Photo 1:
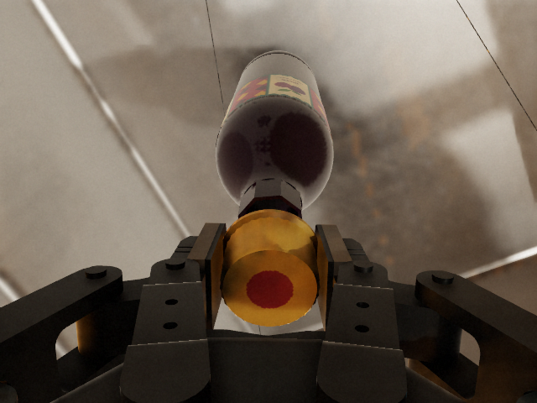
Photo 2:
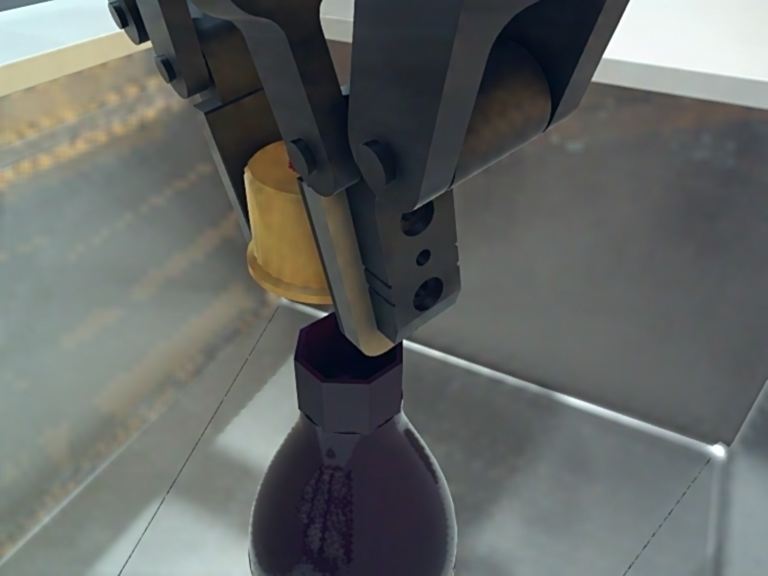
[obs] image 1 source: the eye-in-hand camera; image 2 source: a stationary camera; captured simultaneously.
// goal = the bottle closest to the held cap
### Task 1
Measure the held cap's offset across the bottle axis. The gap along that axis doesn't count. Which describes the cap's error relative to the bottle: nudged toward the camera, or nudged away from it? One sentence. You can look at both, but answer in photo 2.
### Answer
It's nudged toward the camera.

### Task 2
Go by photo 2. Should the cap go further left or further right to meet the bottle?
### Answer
right

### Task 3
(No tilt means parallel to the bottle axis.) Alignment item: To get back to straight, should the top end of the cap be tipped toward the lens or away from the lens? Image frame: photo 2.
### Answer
The top end should be tipped 2° toward the lens.
